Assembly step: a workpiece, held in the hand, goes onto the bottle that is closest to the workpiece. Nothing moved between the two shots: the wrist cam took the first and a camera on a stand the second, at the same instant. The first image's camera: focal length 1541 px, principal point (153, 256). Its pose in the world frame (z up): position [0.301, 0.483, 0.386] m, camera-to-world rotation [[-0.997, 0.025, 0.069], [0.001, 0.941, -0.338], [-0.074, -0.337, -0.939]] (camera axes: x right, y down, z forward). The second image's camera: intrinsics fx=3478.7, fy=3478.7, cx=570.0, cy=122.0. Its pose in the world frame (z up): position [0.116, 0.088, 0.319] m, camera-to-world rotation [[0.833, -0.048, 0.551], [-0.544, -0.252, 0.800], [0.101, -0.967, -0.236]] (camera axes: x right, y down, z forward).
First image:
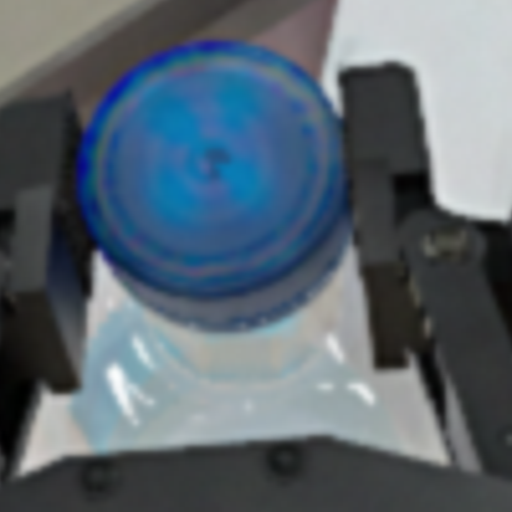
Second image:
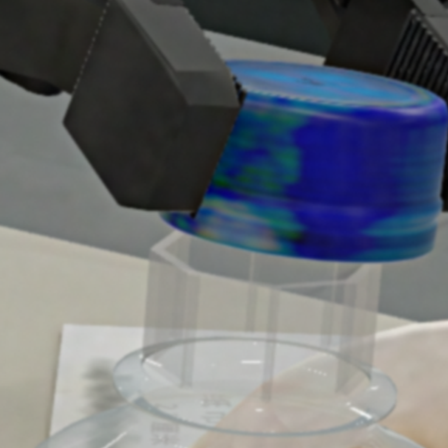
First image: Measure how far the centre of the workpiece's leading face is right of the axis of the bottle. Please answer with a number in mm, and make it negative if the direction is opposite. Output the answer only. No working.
-1.2
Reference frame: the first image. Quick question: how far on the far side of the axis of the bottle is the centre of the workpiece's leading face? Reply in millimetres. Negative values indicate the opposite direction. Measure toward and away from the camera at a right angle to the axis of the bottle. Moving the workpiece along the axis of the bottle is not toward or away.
3.7
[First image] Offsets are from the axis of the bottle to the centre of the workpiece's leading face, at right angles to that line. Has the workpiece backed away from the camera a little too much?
Yes
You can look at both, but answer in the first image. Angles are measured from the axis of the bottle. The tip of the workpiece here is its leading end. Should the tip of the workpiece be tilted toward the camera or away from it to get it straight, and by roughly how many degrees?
Toward the camera, 3°
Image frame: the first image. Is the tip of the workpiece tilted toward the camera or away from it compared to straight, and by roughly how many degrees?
Away from the camera, 3°
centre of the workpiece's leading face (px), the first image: (226, 209)
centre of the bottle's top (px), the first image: (239, 247)
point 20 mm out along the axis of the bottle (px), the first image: (235, 185)
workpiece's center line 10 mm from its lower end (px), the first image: (217, 182)
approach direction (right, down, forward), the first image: [0.07, 0.34, 0.94]
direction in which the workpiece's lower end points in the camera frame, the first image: [0.16, 0.29, 0.95]
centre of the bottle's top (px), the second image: (266, 254)
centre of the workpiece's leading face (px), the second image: (295, 231)
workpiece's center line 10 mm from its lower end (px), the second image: (307, 144)
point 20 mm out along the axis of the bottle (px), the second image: (281, 83)
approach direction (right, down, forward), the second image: [-0.10, 0.97, 0.24]
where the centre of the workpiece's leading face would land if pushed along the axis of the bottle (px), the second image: (293, 262)
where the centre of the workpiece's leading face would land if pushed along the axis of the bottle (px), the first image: (227, 220)
